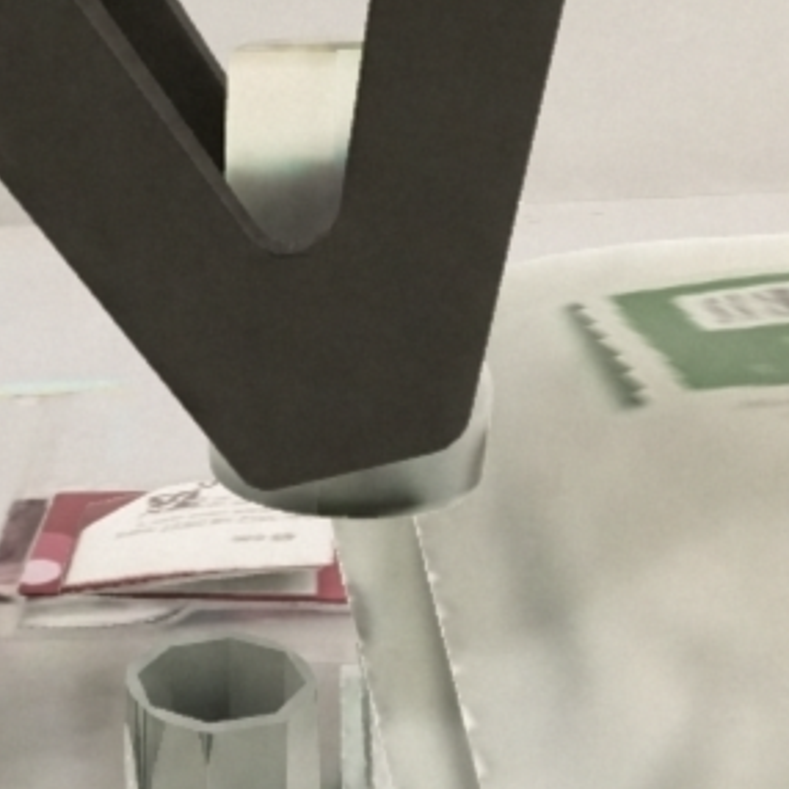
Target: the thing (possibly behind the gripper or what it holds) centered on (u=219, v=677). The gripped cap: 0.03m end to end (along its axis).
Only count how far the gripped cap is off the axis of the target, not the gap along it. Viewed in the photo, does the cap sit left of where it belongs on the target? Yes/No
No

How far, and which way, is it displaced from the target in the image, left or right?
9.6 mm right

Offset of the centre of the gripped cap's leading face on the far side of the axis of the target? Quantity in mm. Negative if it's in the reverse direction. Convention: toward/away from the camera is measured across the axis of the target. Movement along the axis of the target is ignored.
-0.6

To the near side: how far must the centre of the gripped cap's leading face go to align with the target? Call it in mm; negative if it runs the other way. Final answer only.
-0.6
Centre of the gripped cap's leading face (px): (342, 473)
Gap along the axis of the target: 18.6 mm
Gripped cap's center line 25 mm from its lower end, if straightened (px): (357, 116)
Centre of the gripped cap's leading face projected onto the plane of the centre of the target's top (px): (333, 681)
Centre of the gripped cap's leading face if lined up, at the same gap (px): (217, 472)
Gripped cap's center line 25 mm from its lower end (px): (357, 115)

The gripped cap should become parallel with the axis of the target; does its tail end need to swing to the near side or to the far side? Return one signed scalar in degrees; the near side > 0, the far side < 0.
2
